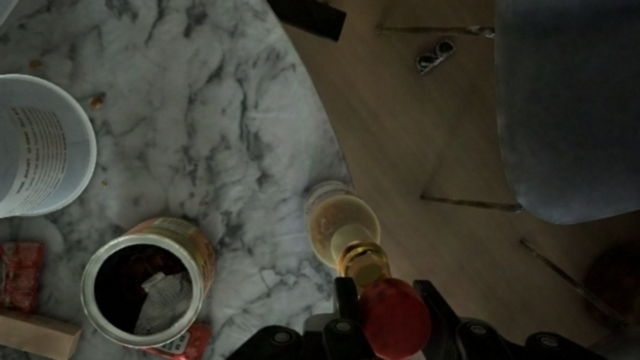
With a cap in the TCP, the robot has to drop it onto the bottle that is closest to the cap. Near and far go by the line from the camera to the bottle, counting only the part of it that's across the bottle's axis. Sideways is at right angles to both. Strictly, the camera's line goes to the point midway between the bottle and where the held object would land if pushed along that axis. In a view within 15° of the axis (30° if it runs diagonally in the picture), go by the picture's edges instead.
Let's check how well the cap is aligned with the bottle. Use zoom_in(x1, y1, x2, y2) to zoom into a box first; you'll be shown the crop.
zoom_in(290, 200, 440, 350)
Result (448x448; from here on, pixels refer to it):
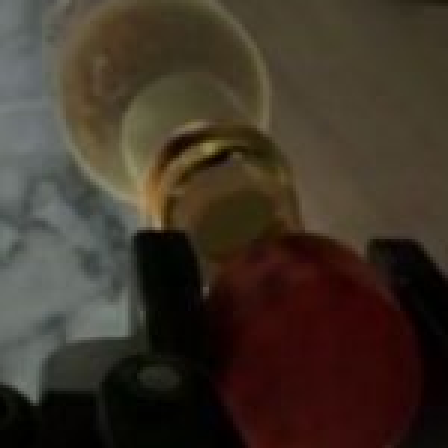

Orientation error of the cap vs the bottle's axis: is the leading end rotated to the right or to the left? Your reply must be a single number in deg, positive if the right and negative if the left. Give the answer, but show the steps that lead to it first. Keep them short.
Leading end at (294, 326)
10 mm back along its center line: (315, 366)
If it were straight, that would be at (316, 363)
The difference has a component of 1.7 px to the left
At about 8.57 px/mm, that's 1.7 / 8.57 = 0.2 mm
Its rear end leans asin(0.2 / 10) = 1° that way, so its leading end points to the right
So: 1

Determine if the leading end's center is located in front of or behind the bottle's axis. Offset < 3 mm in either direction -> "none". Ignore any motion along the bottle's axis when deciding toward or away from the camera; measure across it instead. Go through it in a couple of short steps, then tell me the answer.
Leading end at (294, 326), bottle at (245, 240)
Gap along the axis ≈ 32.9 mm
Pushed straight on, it lands at (239, 231)
Its miss has a component of 10.9 px toward the viewer
Scale that way ≈ 6.22 px/mm
Offset = 10.9 / 6.22 = 1.8 mm
So: none

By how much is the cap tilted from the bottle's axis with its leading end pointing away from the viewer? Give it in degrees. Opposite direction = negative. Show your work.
Leading end at (294, 326)
10 mm back along its center line: (315, 366)
If it were straight, that would be at (316, 363)
The difference has a component of 1.4 px away from the viewer
At about 7.99 px/mm, that's 1.4 / 7.99 = 0.2 mm
Its rear end leans asin(0.2 / 10) = 1° that way, so its leading end points toward the viewer
So: -1
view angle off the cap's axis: 29°
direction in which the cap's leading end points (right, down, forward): [-0.07, -0.14, 0.99]
